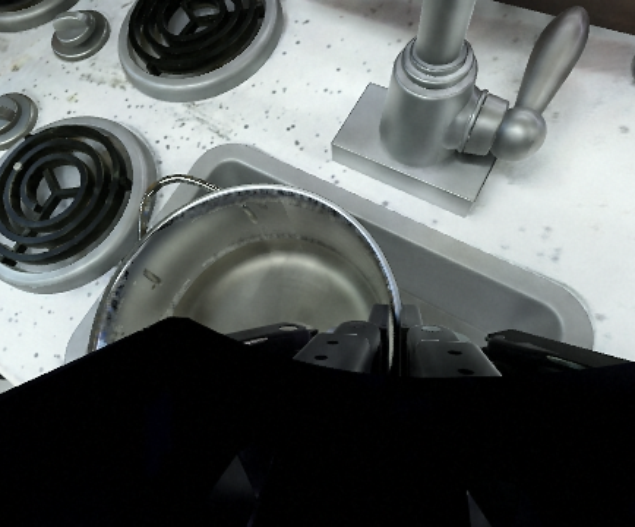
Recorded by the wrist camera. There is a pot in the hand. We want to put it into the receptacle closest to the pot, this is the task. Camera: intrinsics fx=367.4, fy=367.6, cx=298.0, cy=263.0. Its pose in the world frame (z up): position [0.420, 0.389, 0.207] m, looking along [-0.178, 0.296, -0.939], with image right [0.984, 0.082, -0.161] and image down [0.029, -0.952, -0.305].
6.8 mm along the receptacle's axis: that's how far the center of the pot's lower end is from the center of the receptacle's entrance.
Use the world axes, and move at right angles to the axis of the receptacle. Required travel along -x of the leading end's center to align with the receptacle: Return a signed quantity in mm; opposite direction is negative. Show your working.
Move right ≈ 13.1 mm, along [1.00, 0.08, 0.00]
Move toward the bottom of the picture ≈ -5.6 mm, along [0.08, -1.00, 0.00]
x: 13.1 × 1.0 + -5.6 × 0.08 = 12.7 mm
Answer: -12.7

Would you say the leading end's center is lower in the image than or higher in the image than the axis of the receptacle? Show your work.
Leading end at [277, 350], receptacle at [303, 340]
Gap along the axis ≈ 6.8 mm
Pushed straight in, it lands at [280, 351]
Its miss has a component of 10.3 px toward the bottom of the picture
Scale that way ≈ 1.84 px/mm
Offset = 10.3 / 1.84 = 5.6 mm
Answer: lower

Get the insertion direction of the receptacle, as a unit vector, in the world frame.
[0.00, 0.00, -1.00]

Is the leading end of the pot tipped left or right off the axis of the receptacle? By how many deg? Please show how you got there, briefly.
Leading end at [277, 350]
50 mm back along its center line: [243, 330]
If it were straight, that would be at [252, 339]
The difference has a component of 9.6 px left
At about 2.33 px/mm, that's 9.6 / 2.33 = 4.1 mm
Its rear end leans asin(4.1 / 50) = 5° that way, so its leading end points right
Answer: right, 5 degrees

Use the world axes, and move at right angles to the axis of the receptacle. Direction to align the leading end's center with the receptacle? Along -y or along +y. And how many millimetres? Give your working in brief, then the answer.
Move right ≈ 13.1 mm, along [1.00, 0.08, 0.00]
Move toward the bottom of the picture ≈ -5.6 mm, along [0.08, -1.00, 0.00]
y: 13.1 × 0.08 + -5.6 × -1.0 = 6.6 mm
Answer: +y, 6.6 mm

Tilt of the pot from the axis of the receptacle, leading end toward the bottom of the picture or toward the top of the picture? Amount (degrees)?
down, 5 degrees

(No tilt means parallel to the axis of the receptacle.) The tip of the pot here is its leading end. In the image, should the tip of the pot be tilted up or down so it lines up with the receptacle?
up

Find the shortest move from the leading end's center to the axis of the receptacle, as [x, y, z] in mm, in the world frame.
[12.6, 6.7, 0.0]

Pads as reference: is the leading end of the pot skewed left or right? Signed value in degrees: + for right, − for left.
0

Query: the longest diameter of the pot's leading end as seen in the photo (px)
198 px

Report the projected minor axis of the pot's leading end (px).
184 px

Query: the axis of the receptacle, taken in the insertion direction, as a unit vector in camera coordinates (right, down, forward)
[0.16, 0.31, 0.94]

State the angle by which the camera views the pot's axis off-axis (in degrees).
19 degrees

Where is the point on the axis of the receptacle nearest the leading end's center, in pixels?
[301, 339]

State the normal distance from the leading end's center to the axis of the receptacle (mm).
14.3 mm
